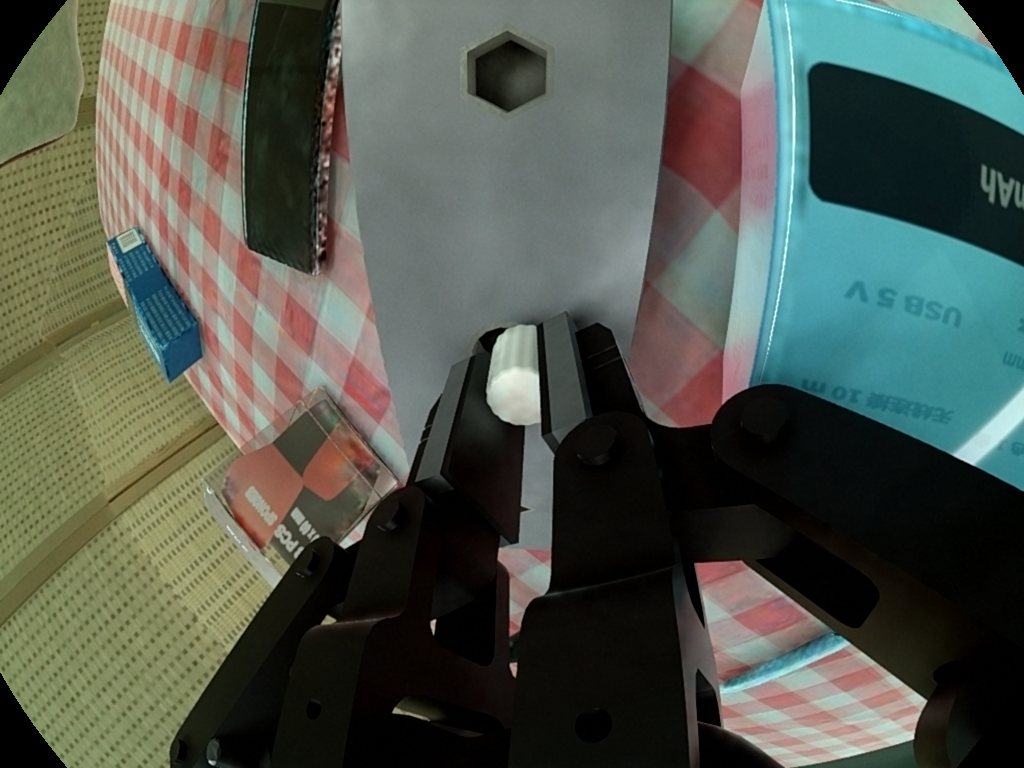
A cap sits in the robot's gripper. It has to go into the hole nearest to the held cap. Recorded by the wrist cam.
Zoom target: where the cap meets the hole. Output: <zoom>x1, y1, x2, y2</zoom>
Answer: <zoom>450, 250, 620, 420</zoom>
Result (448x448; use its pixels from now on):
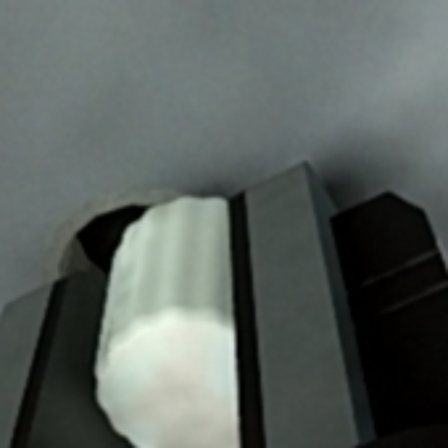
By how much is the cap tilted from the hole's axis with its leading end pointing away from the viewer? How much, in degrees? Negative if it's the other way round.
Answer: 3
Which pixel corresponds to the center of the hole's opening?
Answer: (149, 283)
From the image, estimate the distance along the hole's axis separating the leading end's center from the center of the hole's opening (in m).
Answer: 0.003
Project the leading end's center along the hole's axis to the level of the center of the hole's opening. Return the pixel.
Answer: (200, 252)
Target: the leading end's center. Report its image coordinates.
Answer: (199, 268)
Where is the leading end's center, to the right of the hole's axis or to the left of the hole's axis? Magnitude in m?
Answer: 0.004 m right
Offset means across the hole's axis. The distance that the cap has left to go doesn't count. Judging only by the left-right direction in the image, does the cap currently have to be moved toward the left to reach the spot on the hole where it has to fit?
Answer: Yes
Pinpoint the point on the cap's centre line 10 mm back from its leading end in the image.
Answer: (195, 330)
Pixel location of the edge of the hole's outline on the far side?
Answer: (144, 355)
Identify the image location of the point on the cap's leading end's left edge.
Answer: (115, 260)
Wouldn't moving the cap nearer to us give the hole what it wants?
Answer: No
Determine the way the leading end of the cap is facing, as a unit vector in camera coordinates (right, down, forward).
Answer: [0.06, -0.57, 0.82]
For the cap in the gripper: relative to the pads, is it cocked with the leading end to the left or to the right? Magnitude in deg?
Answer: 1° right
